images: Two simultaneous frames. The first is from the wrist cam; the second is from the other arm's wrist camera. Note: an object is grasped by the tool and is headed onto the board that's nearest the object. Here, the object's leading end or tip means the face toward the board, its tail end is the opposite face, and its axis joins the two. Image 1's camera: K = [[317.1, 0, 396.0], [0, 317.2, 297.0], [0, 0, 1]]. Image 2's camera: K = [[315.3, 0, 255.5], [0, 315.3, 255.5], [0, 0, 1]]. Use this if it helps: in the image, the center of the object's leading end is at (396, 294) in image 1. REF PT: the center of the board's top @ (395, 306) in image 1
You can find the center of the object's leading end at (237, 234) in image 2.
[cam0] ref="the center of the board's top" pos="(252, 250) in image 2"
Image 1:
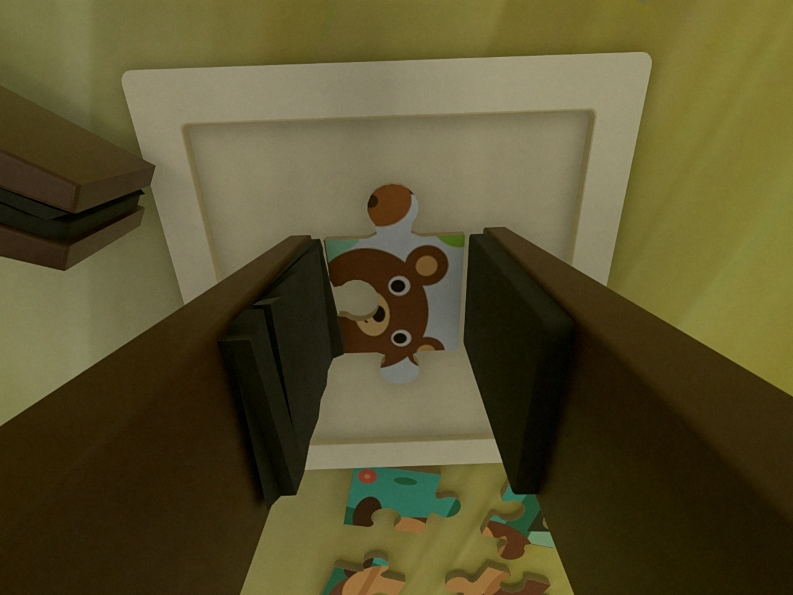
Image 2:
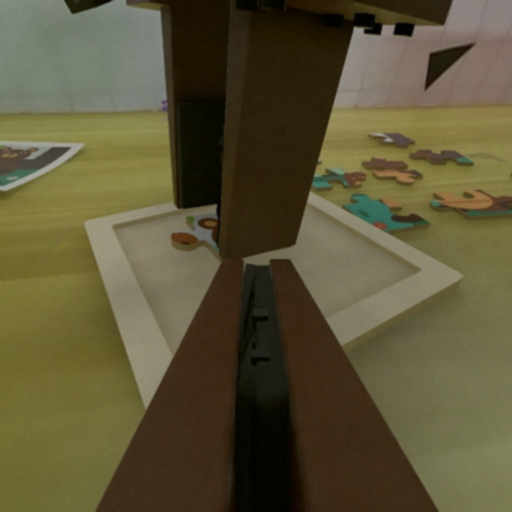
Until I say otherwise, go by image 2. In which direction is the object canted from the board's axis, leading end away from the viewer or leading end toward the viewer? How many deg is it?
Toward, 2.7°
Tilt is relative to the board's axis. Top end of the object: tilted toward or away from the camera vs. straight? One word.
away
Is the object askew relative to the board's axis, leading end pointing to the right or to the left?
Left
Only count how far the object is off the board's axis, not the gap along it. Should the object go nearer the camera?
No
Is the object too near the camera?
Yes
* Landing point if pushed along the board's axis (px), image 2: (237, 254)
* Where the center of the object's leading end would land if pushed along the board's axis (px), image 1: (396, 283)
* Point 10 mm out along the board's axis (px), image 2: (252, 228)
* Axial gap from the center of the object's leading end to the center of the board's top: 9.0 mm
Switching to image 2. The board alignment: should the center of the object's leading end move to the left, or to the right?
Right
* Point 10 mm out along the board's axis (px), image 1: (396, 321)
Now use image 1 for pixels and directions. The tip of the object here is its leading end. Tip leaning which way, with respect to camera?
Toward the camera.
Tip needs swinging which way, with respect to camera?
Away from the camera.
